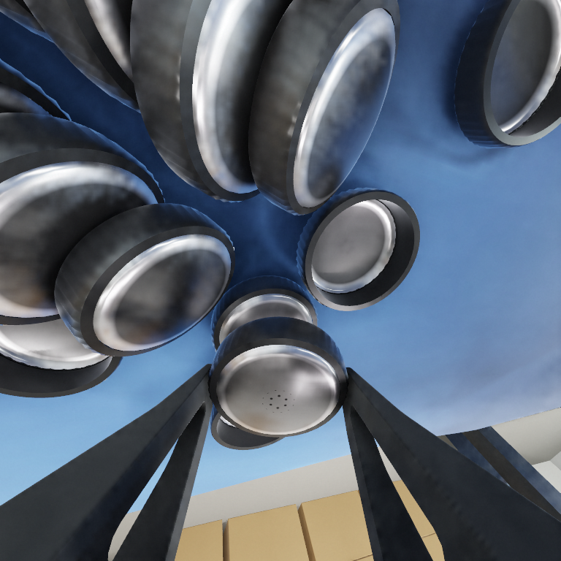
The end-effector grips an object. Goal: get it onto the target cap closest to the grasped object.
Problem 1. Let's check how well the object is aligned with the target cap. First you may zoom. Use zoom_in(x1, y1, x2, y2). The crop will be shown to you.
zoom_in(210, 240, 410, 440)
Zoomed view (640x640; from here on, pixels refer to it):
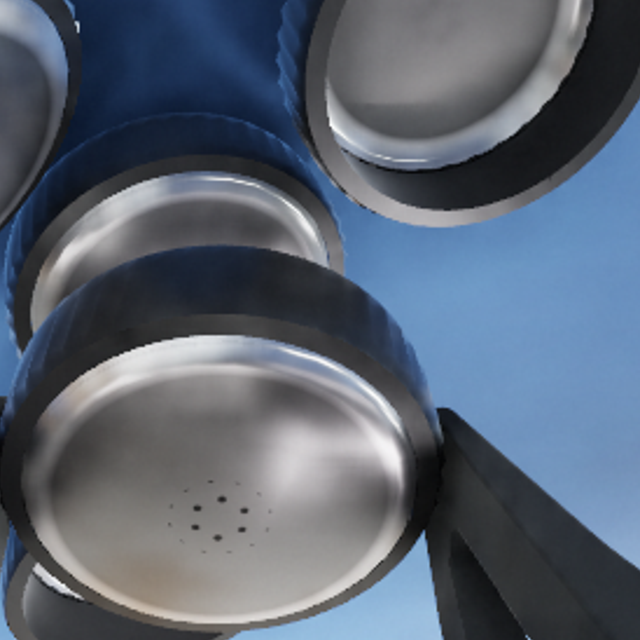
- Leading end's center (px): (220, 415)
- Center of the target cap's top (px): (191, 317)
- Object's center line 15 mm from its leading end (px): (219, 508)
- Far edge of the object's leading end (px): (256, 551)
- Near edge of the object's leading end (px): (174, 244)
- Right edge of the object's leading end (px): (423, 379)
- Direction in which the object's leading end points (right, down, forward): [-0.01, -0.40, 0.92]

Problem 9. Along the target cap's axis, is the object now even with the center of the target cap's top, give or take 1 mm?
No
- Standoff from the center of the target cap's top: 1.72 cm
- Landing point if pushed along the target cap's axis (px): (195, 331)

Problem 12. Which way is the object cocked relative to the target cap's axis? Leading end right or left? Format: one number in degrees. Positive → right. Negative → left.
13

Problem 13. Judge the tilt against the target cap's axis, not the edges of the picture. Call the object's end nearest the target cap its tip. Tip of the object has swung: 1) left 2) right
2

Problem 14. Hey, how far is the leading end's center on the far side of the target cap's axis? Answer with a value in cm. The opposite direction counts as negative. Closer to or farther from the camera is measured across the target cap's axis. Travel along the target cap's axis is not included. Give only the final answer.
0.32

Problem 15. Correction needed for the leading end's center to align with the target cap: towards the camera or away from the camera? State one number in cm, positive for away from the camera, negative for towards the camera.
-0.32

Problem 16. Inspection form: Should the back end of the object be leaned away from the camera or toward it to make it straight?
The back end should be leaned 6° away from the camera.

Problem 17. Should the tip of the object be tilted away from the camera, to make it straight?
No
